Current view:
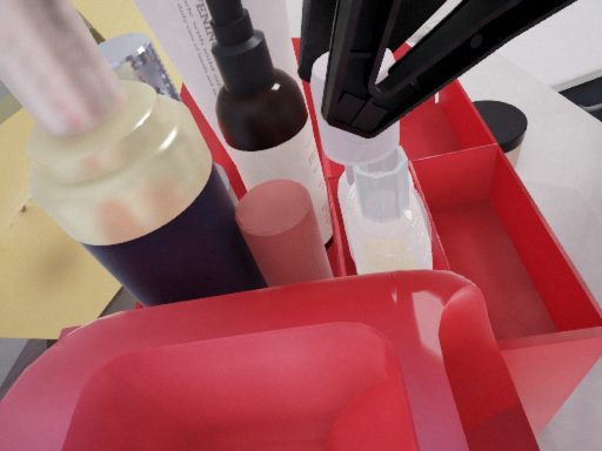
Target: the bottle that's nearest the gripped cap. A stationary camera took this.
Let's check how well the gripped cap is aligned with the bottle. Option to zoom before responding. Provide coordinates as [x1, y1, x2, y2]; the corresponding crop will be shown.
[300, 90, 440, 230]
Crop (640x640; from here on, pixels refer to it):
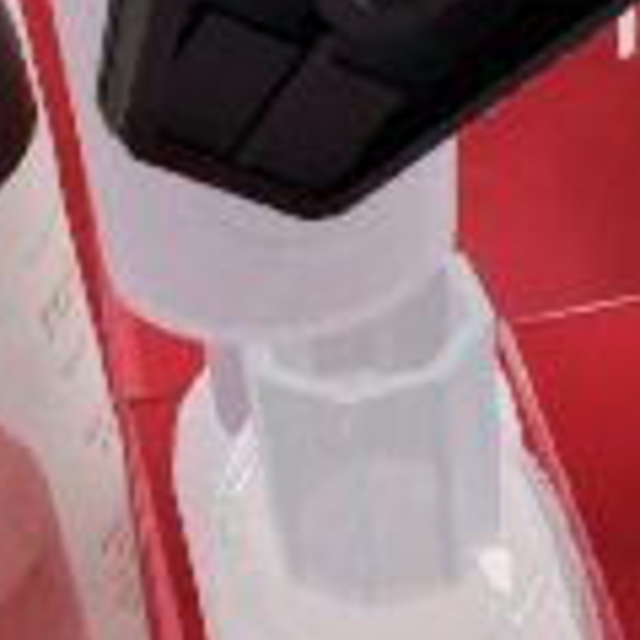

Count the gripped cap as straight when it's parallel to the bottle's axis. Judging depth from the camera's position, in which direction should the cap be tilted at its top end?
Toward the camera's position

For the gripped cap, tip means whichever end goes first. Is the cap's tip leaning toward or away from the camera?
It's leaning toward the camera.

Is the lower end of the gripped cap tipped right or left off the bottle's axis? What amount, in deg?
1° left

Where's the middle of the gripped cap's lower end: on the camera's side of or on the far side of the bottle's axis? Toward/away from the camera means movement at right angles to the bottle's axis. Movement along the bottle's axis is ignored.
Camera's side
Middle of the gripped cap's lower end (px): (276,234)
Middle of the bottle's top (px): (362,314)
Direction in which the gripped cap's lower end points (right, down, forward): [0.19, 0.68, 0.71]
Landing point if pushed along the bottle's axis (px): (293,355)
